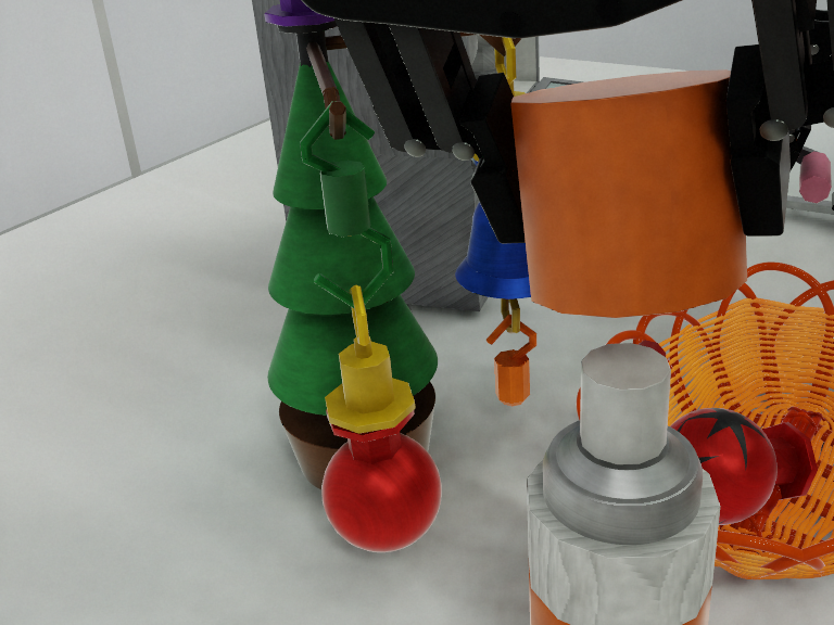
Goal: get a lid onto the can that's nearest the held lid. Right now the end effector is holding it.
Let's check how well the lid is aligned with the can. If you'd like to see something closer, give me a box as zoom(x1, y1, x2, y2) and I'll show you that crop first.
zoom(314, 10, 834, 530)
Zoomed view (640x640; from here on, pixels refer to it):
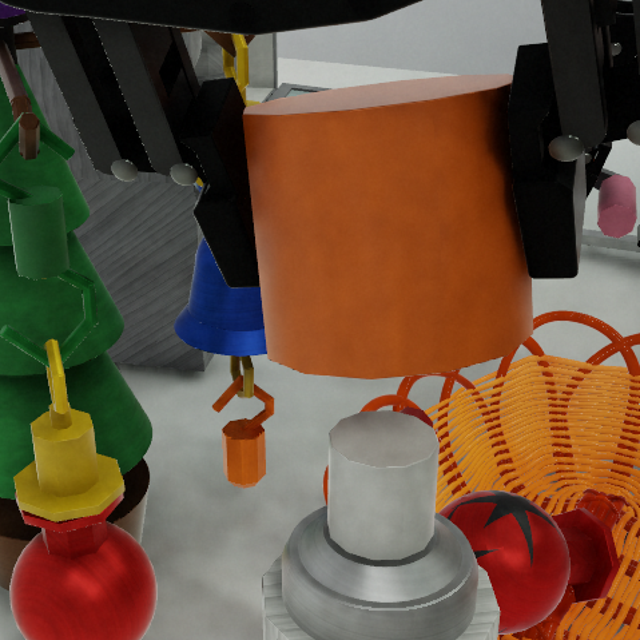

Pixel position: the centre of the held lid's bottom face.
(395, 338)

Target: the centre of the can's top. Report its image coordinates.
(383, 437)

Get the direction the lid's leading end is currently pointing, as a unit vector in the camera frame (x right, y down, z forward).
[0.13, 0.95, 0.28]

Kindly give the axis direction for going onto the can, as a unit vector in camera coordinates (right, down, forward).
[0.08, 0.87, 0.48]

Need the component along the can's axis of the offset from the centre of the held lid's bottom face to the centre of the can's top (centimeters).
1.7 cm

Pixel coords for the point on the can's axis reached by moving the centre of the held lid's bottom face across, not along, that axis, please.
(386, 347)

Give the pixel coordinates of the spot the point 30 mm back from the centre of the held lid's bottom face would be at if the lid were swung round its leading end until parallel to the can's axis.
(402, 165)

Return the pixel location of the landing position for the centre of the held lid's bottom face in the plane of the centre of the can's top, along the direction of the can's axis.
(391, 427)

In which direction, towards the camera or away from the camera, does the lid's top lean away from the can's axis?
away

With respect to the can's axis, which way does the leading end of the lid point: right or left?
right

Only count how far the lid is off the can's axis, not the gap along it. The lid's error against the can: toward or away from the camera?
Away

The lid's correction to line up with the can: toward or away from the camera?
Toward
